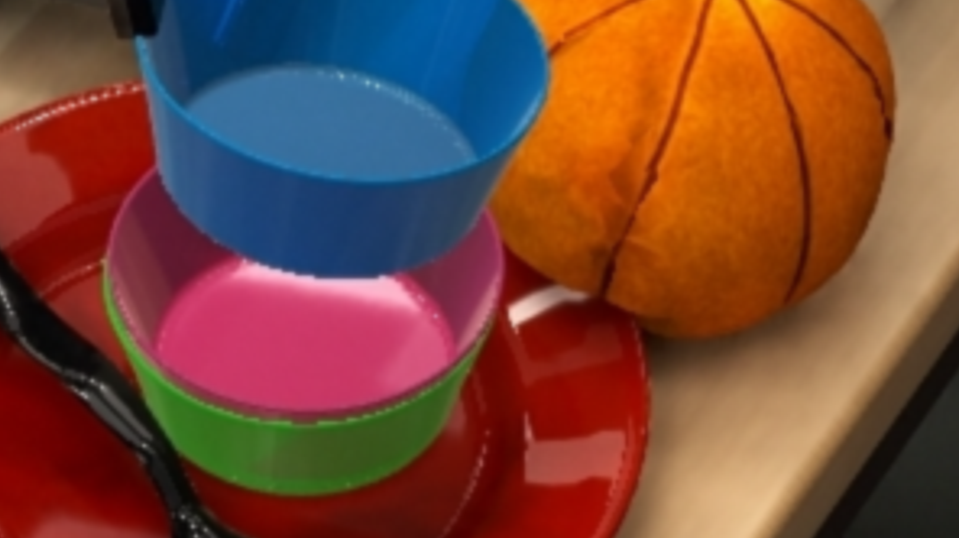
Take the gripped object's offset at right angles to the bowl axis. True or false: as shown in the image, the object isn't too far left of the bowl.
True
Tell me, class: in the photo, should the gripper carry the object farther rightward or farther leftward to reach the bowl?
It should carry it farther leftward.
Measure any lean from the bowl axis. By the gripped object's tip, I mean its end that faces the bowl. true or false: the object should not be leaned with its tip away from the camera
false
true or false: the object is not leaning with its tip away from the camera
true
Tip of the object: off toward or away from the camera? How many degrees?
Toward, 8°
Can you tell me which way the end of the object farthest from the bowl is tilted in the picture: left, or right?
Right
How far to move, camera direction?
10.9 mm away from the camera.
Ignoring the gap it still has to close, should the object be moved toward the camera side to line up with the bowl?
No
